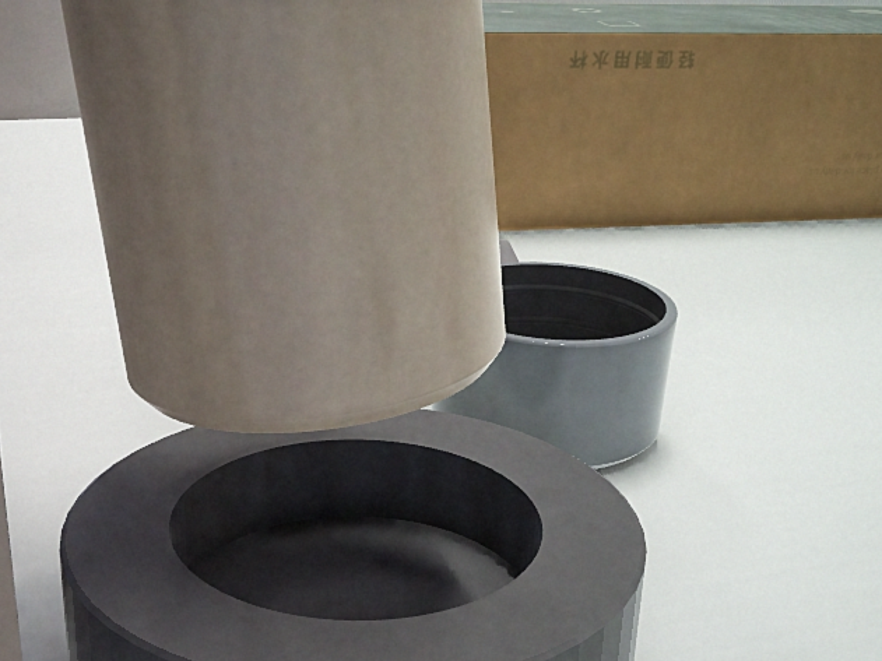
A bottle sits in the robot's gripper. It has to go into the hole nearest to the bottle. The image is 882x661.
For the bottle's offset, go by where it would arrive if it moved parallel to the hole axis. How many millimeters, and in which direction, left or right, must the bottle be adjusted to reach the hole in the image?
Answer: 6 mm, right

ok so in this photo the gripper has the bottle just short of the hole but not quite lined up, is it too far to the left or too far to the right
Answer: too far to the left
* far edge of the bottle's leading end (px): (324, 313)

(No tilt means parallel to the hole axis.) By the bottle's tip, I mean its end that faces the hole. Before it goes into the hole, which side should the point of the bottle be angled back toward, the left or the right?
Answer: It should be angled back toward the left.

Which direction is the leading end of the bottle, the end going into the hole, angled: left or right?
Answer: right
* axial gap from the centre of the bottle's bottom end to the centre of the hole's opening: 24 mm
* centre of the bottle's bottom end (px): (320, 367)
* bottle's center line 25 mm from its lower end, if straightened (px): (321, 207)
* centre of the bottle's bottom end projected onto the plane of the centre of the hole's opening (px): (319, 503)

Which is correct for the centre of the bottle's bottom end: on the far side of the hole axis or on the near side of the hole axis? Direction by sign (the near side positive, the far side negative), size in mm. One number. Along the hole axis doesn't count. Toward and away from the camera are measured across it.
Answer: -5

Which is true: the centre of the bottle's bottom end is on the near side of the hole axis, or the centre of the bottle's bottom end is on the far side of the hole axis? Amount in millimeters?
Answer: 5 mm to the far side
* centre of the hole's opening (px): (357, 518)
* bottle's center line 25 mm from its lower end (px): (300, 206)
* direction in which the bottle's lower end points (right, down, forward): [0.08, 0.93, 0.36]
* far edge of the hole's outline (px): (356, 439)
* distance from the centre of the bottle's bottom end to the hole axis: 8 mm
